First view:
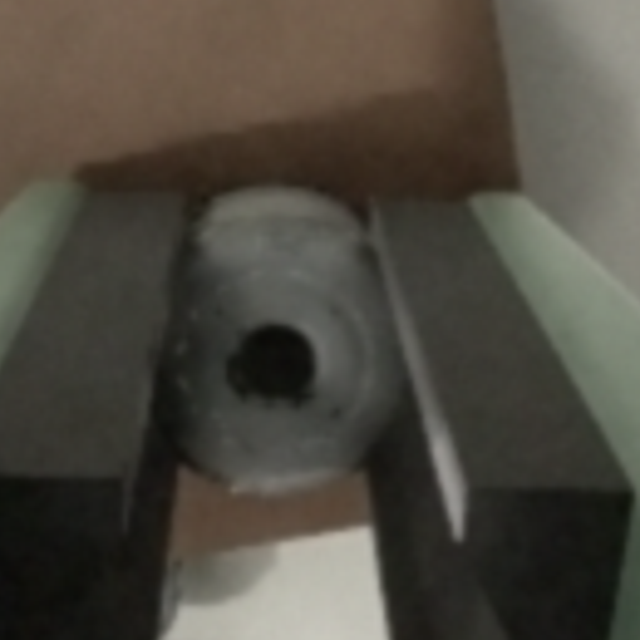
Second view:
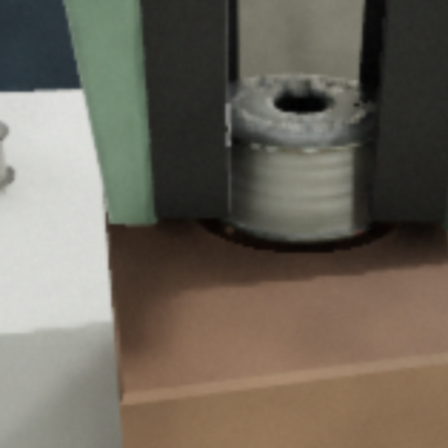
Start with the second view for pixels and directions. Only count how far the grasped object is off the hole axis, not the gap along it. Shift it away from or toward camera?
Away
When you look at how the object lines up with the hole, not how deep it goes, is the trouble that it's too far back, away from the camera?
No
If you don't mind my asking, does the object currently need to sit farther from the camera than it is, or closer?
farther
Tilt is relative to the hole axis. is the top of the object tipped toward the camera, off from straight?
yes
